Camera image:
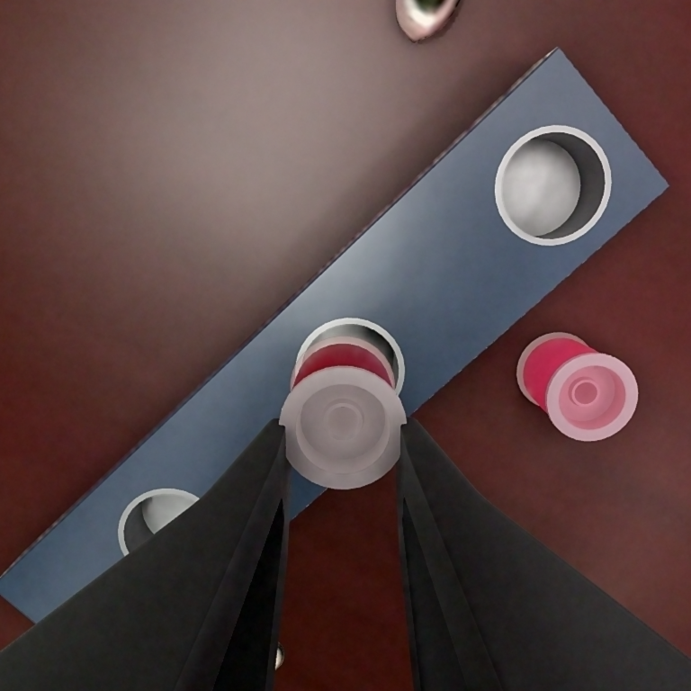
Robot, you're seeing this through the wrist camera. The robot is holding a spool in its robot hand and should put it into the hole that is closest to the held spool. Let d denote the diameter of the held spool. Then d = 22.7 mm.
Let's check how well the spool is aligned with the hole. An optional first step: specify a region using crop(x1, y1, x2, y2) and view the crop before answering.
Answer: crop(210, 230, 460, 480)
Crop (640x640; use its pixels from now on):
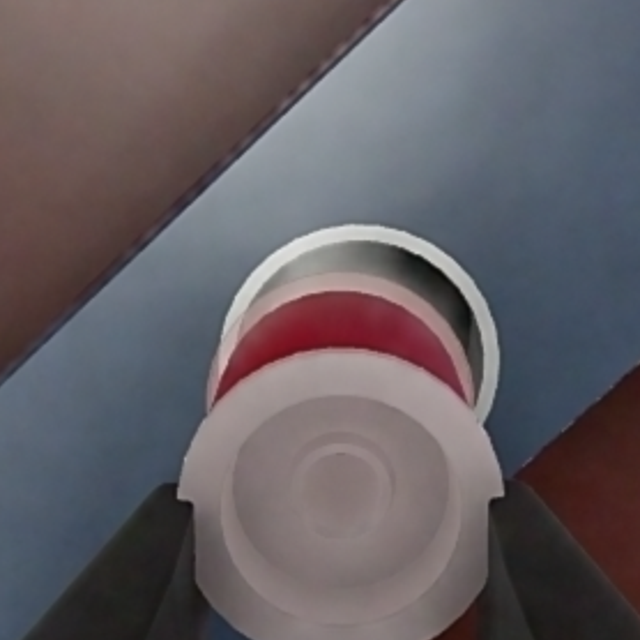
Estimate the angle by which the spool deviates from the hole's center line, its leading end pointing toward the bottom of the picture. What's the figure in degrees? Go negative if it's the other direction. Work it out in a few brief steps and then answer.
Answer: Leading end at (340, 399)
20 mm back along its center line: (340, 476)
If it were straight, that would be at (340, 475)
The difference has a component of 0.6 px toward the bottom of the picture
At about 13.05 px/mm, that's 0.6 / 13.05 = 0.0 mm
Its back end leans asin(0.0 / 20) = 0° that way
=> 0
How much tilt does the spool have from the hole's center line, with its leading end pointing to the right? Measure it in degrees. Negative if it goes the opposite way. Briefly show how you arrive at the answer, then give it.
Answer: Leading end at (340, 399)
20 mm back along its center line: (340, 476)
If it were straight, that would be at (340, 475)
The difference has a component of 0.1 px to the left
At about 13.65 px/mm, that's 0.1 / 13.65 = 0.0 mm
Its back end leans asin(0.0 / 20) = 0° that way
=> 0
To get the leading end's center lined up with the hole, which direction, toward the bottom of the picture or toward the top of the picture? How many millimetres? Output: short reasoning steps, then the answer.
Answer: Leading end at (340, 399), hole at (359, 363)
Gap along the axis ≈ 25.2 mm
Pushed straight in, it lands at (339, 330)
Its miss has a component of 33.4 px toward the top of the picture
Scale that way ≈ 9.61 px/mm
Offset = 33.4 / 9.61 = 3.5 mm
=> down, 3.5 mm
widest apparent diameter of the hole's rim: 251 px
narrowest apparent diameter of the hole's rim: 242 px
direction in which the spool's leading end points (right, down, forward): [-0.01, -0.22, 0.98]
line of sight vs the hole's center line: 15 deg
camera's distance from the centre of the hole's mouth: 16.1 cm
